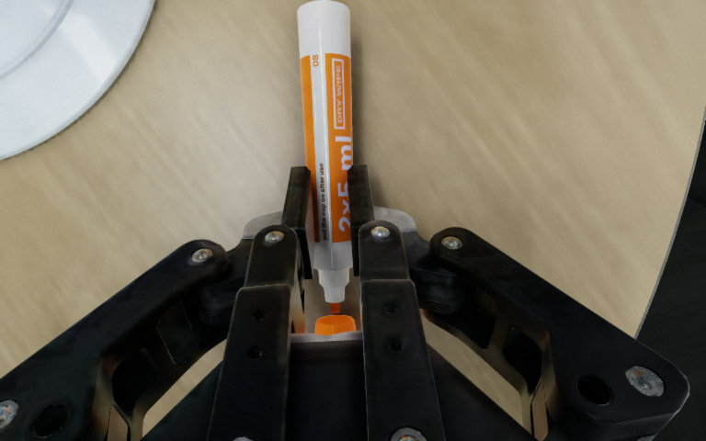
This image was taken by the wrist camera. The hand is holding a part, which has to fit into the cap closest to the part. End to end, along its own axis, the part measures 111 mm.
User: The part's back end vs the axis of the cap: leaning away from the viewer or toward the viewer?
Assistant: toward

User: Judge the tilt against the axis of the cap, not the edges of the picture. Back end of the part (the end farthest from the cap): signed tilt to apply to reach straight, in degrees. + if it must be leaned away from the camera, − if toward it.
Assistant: 5°
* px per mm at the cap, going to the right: 2.6
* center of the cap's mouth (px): (335, 319)
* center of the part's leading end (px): (335, 314)
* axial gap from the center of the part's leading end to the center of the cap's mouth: 3 mm

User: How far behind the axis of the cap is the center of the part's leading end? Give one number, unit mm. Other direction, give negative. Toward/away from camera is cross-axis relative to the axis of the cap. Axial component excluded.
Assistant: -2
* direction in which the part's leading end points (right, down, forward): [0.03, 0.99, 0.11]
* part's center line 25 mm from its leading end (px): (332, 250)
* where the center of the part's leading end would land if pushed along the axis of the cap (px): (335, 321)
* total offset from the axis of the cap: 2 mm
